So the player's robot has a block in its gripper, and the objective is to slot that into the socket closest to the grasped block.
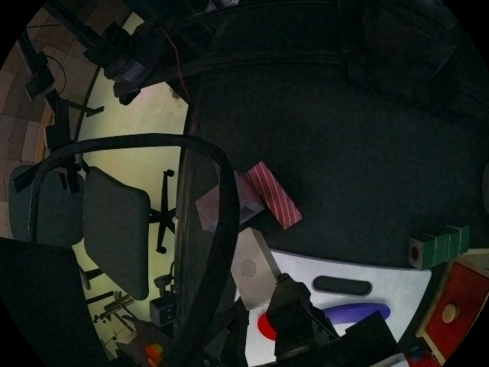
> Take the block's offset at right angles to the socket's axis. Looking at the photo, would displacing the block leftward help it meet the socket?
No
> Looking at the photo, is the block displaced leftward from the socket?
Yes
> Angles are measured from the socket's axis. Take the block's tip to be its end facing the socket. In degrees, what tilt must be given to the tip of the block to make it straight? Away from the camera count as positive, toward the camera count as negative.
-4°
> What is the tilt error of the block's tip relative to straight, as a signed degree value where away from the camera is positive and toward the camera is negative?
+4°
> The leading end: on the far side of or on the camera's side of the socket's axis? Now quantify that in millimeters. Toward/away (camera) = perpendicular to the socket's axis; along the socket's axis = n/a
Hard to tell from this view: somewhere between 4.0 mm to the camera's side and 6.0 mm to the far side. I'd look again from closer, or from another side.
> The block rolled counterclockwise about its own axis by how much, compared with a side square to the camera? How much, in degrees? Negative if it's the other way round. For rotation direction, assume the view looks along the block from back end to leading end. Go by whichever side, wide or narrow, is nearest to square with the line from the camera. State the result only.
25
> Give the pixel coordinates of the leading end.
(240, 237)
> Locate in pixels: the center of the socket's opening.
(236, 218)
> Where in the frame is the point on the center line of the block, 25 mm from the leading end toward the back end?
(249, 259)
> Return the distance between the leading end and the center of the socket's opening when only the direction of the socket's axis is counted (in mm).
20.3
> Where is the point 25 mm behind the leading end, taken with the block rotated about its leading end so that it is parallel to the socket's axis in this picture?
(249, 259)
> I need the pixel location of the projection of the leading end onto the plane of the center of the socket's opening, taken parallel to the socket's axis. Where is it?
(234, 220)
